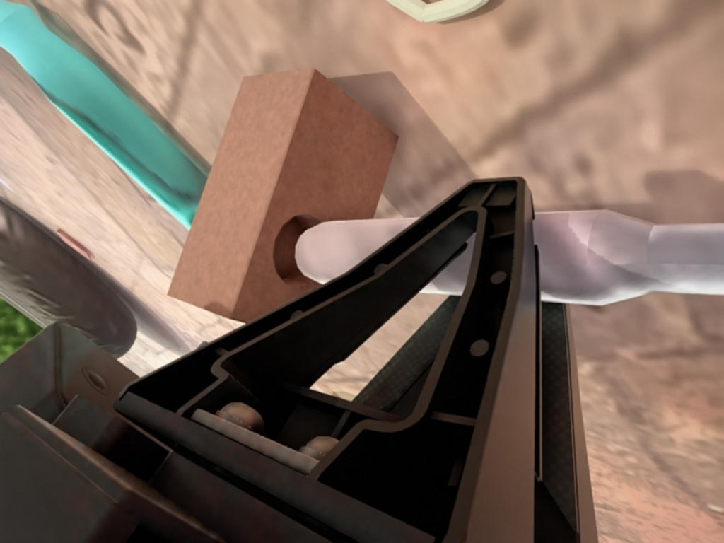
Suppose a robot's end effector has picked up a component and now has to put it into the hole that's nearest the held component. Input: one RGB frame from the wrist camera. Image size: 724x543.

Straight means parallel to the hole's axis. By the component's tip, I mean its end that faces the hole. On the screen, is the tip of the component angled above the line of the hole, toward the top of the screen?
No
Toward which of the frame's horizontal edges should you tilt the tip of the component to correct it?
Toward the top edge
